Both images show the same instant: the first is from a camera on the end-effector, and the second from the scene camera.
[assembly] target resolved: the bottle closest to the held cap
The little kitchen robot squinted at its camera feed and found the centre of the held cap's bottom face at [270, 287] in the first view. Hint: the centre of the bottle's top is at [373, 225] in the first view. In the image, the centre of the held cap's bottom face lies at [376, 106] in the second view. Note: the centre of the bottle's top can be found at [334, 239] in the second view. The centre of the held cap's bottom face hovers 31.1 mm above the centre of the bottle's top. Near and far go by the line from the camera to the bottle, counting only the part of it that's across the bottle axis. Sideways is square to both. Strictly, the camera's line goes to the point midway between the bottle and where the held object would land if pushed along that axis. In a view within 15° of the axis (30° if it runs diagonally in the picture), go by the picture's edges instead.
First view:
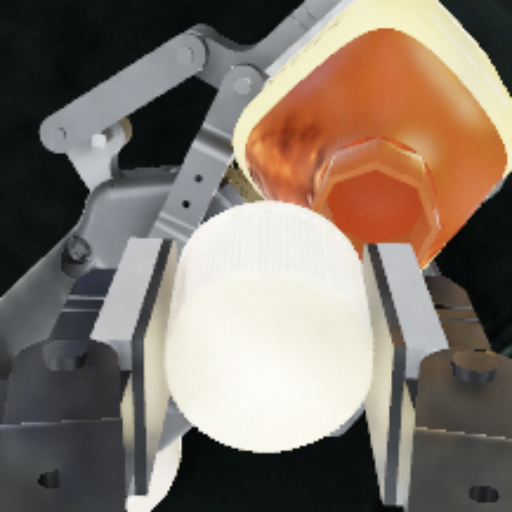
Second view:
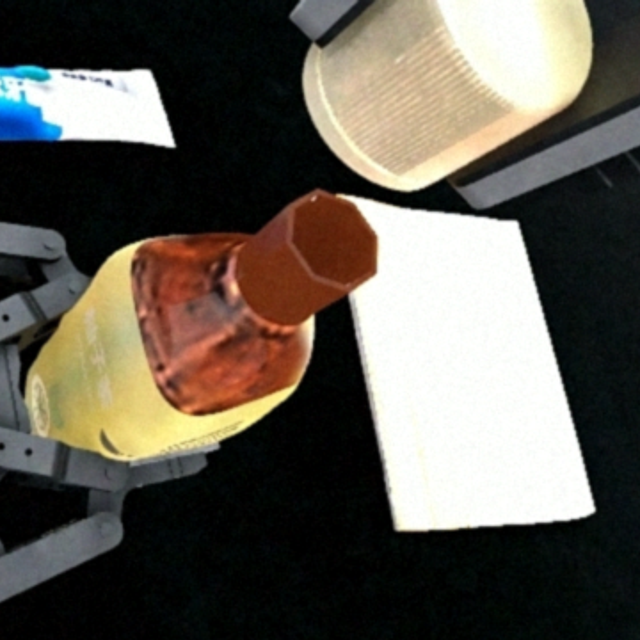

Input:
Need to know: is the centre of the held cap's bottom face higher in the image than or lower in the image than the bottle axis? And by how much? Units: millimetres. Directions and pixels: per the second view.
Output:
14.6 mm higher
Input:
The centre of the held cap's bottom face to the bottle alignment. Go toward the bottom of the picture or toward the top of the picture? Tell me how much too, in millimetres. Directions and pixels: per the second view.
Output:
14.6 mm down
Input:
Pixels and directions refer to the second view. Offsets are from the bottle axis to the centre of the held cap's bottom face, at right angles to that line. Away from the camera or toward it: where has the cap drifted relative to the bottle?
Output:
Toward it
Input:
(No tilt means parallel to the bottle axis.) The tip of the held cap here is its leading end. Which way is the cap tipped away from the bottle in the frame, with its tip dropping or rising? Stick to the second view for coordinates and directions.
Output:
rising
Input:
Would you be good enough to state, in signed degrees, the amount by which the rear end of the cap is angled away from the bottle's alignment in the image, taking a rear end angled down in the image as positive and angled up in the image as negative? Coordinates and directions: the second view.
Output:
+8°
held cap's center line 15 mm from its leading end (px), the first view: [270, 331]
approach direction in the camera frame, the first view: [0.17, -0.27, 0.95]
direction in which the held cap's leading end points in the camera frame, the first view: [0.06, -0.36, 0.93]
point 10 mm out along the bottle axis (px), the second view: [365, 217]
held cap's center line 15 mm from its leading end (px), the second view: [452, 53]
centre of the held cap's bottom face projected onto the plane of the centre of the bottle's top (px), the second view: [274, 200]
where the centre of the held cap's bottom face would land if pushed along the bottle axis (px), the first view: [290, 230]
